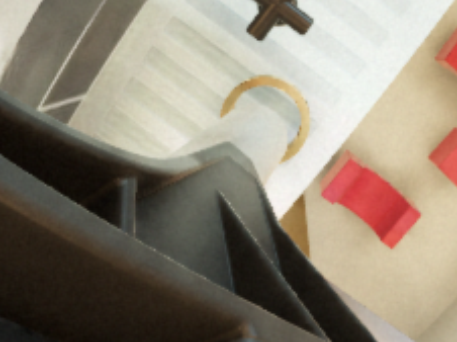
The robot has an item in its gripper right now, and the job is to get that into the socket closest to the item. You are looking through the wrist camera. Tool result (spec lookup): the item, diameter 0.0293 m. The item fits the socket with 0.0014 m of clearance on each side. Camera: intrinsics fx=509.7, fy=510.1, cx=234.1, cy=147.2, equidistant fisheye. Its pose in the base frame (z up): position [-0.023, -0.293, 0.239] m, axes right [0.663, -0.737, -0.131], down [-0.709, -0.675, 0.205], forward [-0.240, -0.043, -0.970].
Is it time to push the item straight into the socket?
No. Tilt the item's tail end 7.9° right and 3.6° up in the image, pivoting on its leading end. Move the item 3.6 mm right and 4.4 mm up in the image. Then guide it straight in.
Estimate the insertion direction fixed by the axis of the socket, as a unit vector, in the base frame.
[0.00, 0.00, -1.00]
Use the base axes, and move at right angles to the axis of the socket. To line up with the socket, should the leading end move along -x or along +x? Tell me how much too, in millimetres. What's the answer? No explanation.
+x, 5.7 mm
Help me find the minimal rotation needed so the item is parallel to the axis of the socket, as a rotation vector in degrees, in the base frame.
[3, 8, 0]
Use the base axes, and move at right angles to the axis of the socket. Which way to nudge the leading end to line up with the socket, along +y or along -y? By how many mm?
+y, 0.3 mm
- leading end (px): (253, 137)
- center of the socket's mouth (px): (264, 122)
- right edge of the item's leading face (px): (288, 139)
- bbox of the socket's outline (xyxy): [228, 85, 300, 157]
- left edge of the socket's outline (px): (228, 121)
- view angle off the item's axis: 19.6°
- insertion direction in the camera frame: [0.13, -0.21, 0.97]
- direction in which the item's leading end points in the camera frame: [0.27, -0.26, 0.93]
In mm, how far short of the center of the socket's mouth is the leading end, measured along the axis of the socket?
Hard to tell when looking along the axis: about 7 to 31 mm. A side view would help.
